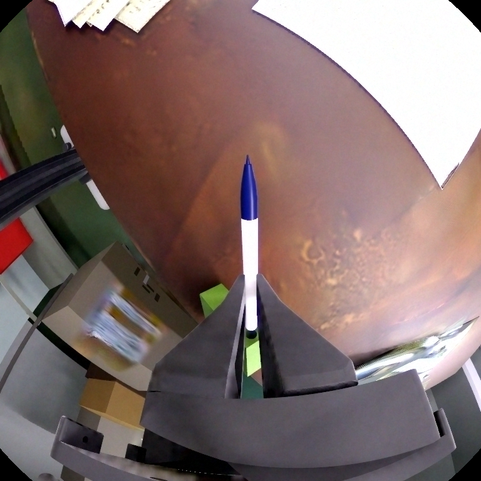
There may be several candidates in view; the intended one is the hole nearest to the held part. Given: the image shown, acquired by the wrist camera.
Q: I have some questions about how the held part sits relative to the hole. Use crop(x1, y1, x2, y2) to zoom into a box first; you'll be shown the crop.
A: crop(190, 280, 290, 380)
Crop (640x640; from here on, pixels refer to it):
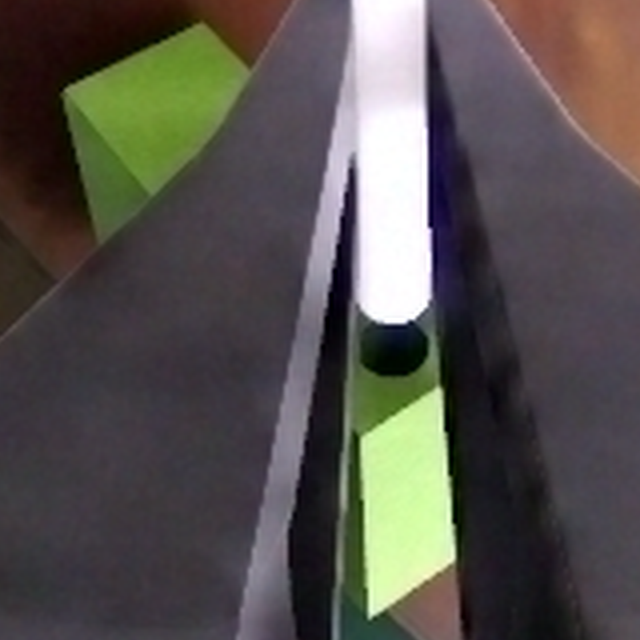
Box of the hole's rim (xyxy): [355, 317, 430, 377]
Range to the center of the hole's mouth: 16.5 cm
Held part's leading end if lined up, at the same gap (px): (392, 271)
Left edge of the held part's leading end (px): (357, 295)
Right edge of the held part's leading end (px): (429, 293)
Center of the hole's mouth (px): (392, 347)
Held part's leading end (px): (393, 294)
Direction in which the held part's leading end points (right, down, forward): [0.04, 0.86, 0.51]
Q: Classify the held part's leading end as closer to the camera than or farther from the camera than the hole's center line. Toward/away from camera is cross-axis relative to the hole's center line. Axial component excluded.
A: Closer
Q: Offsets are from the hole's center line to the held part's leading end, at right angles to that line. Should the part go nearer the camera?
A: No
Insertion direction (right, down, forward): [0.04, 0.85, 0.53]
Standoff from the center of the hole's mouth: 15.0 mm
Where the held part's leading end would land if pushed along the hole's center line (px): (393, 369)
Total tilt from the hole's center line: 1°
